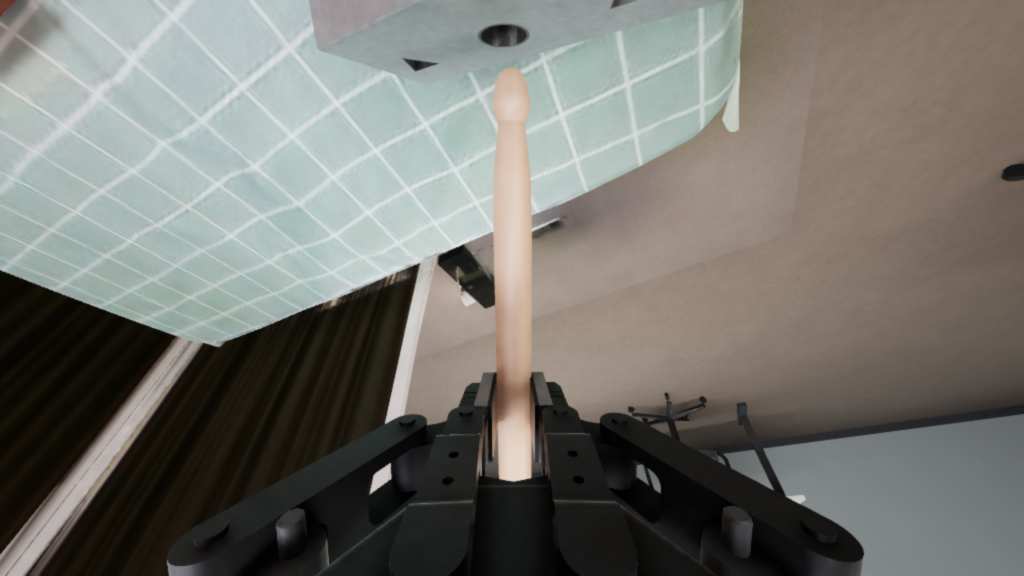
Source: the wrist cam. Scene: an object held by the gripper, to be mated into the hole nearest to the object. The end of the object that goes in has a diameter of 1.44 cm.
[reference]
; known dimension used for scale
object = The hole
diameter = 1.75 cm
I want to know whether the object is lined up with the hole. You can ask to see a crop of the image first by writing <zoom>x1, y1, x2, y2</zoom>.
<zoom>380, 0, 660, 280</zoom>
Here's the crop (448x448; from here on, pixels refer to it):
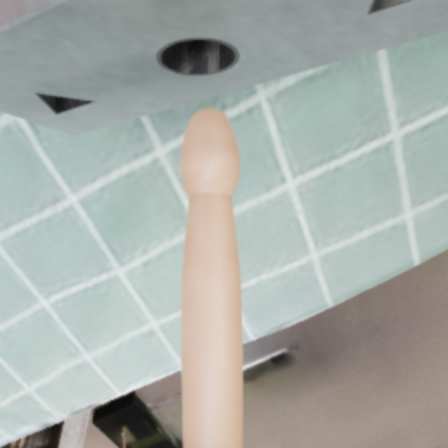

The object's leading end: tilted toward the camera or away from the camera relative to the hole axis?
Away

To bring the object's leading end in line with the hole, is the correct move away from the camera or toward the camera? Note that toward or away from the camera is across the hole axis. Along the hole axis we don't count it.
Away

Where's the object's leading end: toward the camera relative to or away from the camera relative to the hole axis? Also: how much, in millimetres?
Toward, 5 mm
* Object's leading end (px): (209, 112)
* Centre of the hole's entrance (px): (197, 58)
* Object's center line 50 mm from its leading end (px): (211, 333)
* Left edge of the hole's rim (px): (160, 59)
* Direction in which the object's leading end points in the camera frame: [-0.01, -0.98, -0.21]
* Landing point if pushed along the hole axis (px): (208, 46)
